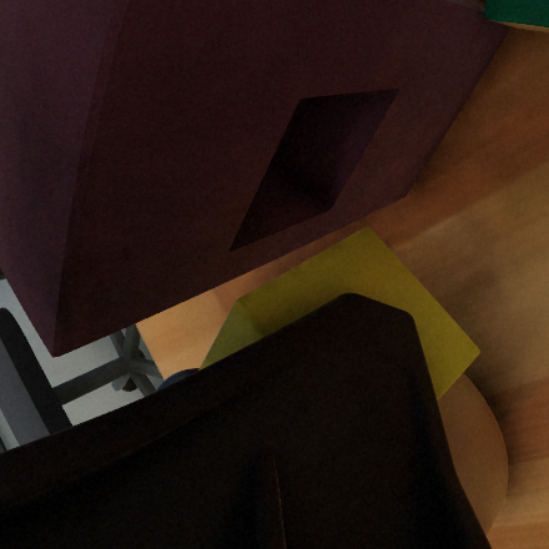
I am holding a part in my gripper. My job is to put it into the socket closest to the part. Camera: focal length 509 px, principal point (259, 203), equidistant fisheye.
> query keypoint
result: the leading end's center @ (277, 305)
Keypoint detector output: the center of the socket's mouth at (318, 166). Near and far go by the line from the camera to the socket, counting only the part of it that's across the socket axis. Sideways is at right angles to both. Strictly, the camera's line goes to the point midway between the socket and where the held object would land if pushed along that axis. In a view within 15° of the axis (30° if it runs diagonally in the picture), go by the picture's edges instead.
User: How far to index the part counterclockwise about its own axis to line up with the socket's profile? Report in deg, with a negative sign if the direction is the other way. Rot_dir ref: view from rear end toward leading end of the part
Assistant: -9.1
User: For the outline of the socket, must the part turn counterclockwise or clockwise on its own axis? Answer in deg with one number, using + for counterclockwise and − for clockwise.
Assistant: -9.1
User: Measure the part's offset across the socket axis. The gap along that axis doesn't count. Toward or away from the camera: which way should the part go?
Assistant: Away from the camera
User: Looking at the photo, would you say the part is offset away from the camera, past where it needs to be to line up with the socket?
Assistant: No
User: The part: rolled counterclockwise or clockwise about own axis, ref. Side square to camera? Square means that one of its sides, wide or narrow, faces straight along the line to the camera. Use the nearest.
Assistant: clockwise
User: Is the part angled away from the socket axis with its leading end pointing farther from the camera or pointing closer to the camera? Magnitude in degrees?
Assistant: 2.1° closer
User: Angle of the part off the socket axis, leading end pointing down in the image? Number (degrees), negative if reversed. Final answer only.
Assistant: -4.6
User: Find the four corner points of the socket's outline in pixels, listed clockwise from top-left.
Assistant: (300, 98), (400, 88), (330, 210), (227, 252)
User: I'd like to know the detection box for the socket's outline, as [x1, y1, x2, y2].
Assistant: [227, 88, 400, 252]
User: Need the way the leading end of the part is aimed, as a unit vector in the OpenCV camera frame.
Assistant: [-0.60, -0.70, 0.38]
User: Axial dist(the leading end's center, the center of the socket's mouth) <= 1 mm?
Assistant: no
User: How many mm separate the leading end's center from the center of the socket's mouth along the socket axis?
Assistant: 13.4 mm
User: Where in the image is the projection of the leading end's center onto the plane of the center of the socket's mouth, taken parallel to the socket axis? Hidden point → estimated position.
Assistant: (227, 252)
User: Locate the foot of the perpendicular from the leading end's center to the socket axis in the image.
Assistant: (372, 213)
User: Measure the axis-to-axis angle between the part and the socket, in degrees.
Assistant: 5.1
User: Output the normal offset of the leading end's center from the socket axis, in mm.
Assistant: 22.8
